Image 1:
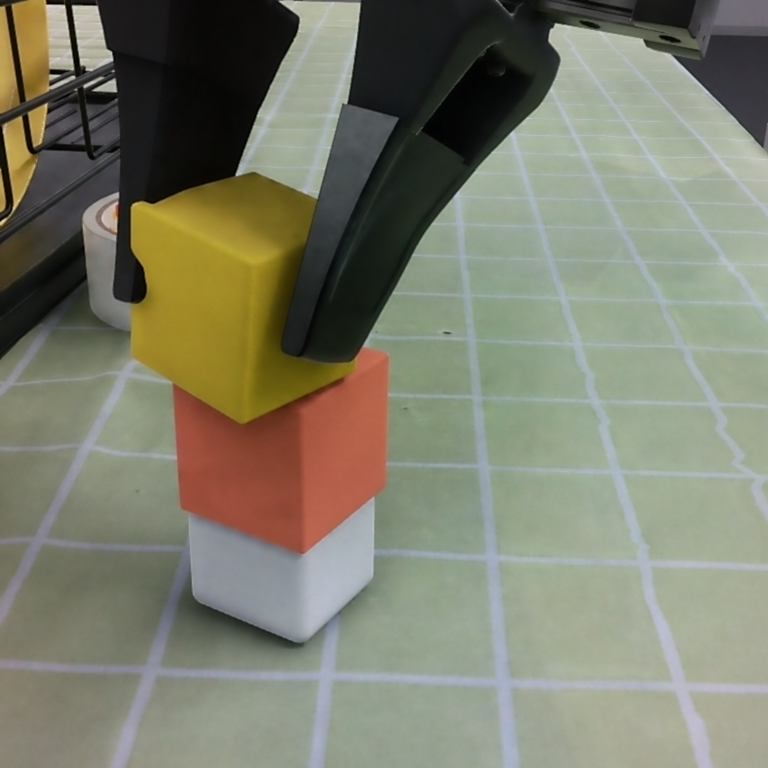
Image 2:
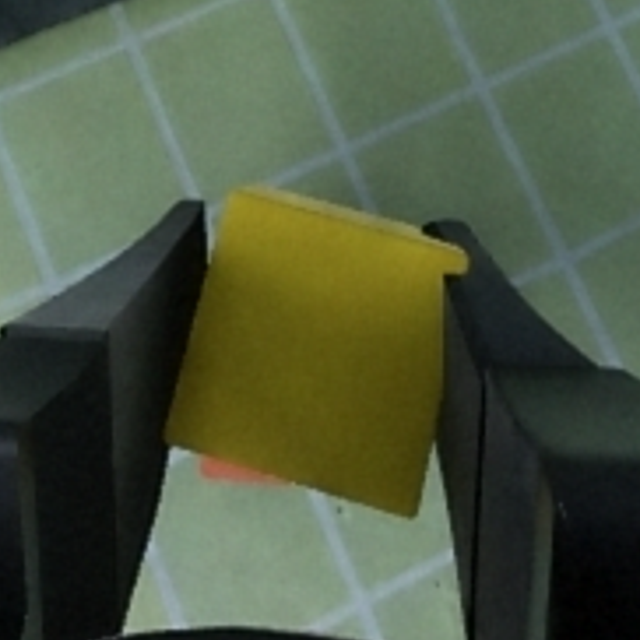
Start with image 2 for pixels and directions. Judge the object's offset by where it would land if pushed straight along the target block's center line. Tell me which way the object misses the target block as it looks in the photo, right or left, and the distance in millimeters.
Right, 2 millimeters
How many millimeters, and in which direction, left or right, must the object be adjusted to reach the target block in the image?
2 mm, left
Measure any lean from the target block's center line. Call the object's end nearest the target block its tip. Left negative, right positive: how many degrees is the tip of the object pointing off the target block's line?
6.6°
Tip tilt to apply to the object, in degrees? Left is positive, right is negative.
+6.6°
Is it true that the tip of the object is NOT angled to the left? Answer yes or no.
yes
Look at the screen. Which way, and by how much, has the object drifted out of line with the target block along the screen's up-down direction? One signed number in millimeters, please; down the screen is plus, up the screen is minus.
-12 mm
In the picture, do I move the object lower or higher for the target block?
Move it lower in the picture.
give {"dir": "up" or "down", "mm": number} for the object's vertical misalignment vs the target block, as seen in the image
{"dir": "up", "mm": 12}
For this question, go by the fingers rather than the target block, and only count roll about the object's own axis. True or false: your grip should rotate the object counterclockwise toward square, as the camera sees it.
True
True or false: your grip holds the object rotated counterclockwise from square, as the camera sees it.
False
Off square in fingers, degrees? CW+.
+12.3°
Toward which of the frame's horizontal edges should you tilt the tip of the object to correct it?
Toward the top edge
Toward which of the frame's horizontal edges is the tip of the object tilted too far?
Toward the bottom edge
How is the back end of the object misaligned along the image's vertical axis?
Tilted up
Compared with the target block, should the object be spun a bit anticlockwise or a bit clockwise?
anticlockwise
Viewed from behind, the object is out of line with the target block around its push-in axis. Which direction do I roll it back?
Counterclockwise
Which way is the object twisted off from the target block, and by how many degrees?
Clockwise, 9.2°
